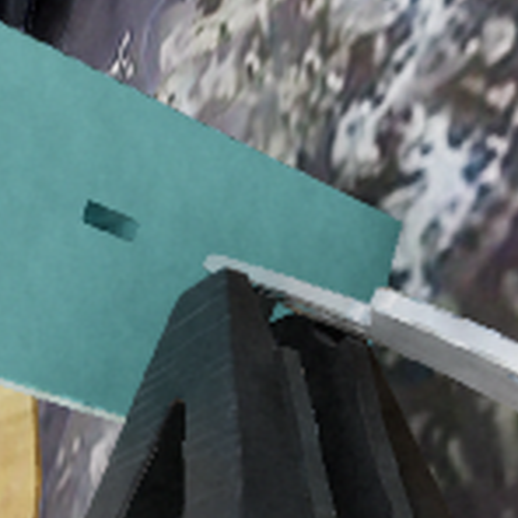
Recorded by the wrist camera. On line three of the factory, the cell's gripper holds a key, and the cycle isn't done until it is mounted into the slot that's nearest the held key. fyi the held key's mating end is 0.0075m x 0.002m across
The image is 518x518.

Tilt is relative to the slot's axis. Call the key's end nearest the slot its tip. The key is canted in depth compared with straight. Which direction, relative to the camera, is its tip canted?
Away from the camera
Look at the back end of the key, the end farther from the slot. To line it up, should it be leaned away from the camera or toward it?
Away
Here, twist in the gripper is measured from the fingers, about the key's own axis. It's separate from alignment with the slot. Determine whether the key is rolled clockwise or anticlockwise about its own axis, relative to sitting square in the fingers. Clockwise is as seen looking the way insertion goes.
clockwise
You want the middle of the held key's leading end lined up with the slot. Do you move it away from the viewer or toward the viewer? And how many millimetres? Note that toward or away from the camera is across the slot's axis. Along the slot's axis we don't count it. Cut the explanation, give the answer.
0.5 mm away
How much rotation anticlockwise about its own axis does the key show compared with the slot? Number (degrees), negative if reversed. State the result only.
-9
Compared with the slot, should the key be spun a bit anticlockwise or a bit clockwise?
anticlockwise
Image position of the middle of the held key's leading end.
(211, 265)
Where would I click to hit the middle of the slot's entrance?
(110, 221)
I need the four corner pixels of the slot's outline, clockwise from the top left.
(88, 199), (139, 221), (133, 243), (81, 222)
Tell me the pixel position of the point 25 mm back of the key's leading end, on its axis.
(329, 309)
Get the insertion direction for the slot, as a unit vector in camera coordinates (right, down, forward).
[-0.58, 0.01, 0.81]
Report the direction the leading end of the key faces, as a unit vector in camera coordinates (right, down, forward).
[-0.48, -0.15, 0.86]
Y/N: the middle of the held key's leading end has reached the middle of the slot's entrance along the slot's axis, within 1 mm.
no
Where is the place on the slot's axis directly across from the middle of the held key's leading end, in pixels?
(214, 218)
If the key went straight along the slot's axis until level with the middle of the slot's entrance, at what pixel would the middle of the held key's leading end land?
(108, 263)
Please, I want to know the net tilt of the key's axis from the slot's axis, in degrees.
11
